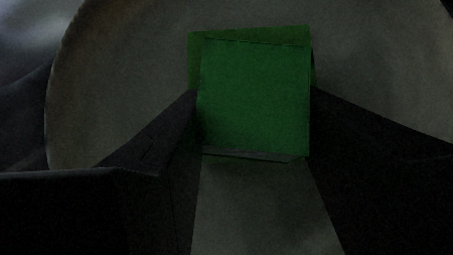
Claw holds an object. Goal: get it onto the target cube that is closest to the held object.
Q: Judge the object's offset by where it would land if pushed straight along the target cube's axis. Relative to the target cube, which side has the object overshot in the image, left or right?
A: Left

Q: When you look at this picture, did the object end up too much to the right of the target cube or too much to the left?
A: left

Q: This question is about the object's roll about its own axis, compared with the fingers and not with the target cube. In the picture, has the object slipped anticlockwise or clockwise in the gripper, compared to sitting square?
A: clockwise

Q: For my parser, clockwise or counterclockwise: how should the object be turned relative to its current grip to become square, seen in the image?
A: counterclockwise

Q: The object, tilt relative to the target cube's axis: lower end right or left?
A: left

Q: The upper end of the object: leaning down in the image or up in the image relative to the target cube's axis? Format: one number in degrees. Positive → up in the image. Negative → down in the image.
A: -1

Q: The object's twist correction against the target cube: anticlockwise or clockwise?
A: The twist correction is anticlockwise.

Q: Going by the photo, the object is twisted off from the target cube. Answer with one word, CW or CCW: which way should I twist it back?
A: CCW

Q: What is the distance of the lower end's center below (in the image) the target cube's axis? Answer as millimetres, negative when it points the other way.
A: 12

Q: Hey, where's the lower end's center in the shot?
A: (245, 115)

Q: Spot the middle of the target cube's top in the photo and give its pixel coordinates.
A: (251, 85)

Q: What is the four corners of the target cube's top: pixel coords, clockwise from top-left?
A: (186, 31), (309, 23), (326, 149), (187, 154)

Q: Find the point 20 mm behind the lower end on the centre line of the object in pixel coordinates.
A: (250, 102)

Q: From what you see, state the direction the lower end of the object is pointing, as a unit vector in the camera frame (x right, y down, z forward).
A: [0.03, 0.31, 0.95]

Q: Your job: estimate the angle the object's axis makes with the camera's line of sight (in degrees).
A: 12

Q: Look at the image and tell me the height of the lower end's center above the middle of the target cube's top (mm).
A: 4

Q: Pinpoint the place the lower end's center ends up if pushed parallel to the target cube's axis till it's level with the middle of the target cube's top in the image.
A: (245, 117)

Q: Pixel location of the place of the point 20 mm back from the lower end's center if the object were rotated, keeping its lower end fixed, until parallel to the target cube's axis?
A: (246, 101)

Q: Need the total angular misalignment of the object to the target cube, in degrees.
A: 4
